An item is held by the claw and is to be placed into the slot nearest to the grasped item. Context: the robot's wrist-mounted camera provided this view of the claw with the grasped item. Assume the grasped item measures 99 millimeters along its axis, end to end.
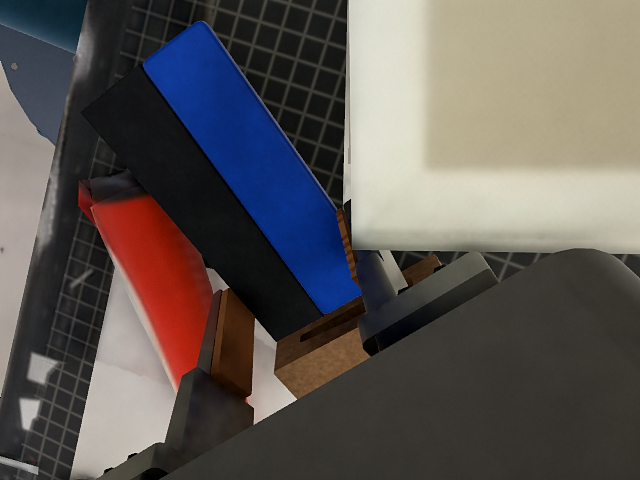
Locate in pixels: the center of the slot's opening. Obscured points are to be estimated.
(354, 312)

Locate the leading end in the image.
(328, 312)

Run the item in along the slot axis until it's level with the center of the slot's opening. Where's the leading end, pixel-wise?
(340, 327)

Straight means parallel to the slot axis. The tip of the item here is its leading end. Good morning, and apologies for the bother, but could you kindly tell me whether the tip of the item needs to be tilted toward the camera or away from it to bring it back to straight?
Away

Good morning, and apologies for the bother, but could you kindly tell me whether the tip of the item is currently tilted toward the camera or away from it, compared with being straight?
Toward

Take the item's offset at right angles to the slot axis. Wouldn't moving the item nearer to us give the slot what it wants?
No

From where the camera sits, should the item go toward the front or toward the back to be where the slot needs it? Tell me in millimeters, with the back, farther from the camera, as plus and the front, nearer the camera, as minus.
+2.0 mm

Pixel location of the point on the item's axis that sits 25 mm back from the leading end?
(287, 258)

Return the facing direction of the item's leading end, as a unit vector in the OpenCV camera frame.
[0.55, 0.78, 0.29]

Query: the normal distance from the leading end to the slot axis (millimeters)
7.7 mm
